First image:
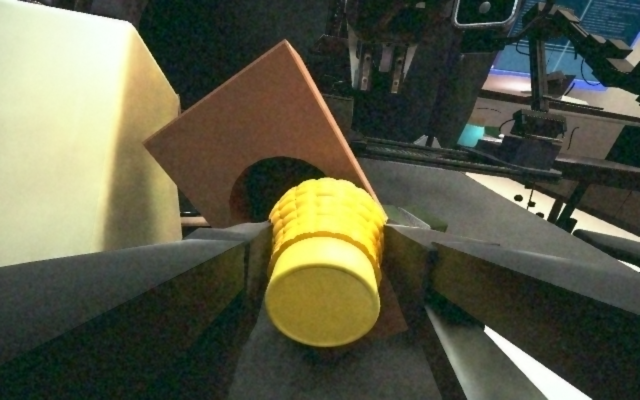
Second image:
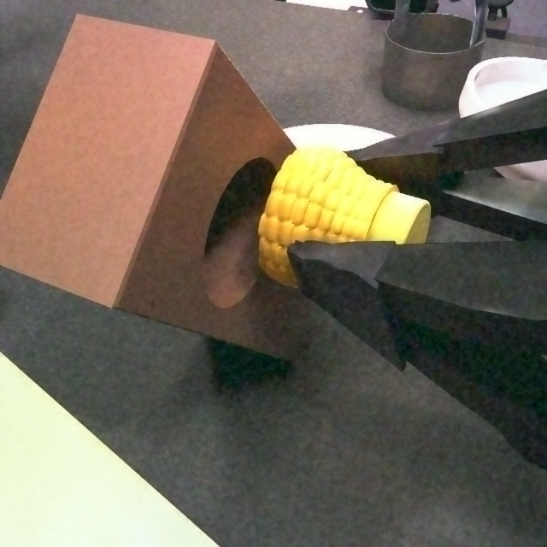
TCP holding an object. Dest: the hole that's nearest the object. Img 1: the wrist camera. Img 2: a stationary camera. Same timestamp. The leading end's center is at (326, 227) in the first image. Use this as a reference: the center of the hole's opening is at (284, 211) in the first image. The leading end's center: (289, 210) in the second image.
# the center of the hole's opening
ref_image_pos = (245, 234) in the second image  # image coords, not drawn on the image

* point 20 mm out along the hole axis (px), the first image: (273, 240)
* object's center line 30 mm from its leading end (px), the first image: (323, 289)
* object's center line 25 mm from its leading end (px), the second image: (373, 237)
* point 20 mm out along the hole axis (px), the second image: (313, 255)
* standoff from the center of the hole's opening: 5.2 mm
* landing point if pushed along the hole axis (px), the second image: (273, 206)
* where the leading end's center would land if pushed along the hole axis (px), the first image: (327, 221)
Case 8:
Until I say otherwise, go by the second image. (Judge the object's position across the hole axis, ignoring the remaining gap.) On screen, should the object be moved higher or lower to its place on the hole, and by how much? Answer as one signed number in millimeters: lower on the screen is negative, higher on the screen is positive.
-9.5 mm
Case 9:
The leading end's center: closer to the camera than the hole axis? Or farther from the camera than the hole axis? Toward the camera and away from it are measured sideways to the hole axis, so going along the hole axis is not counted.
farther
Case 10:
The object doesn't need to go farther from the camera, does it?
No, it doesn't.
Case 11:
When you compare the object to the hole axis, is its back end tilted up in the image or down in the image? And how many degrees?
down, 1°
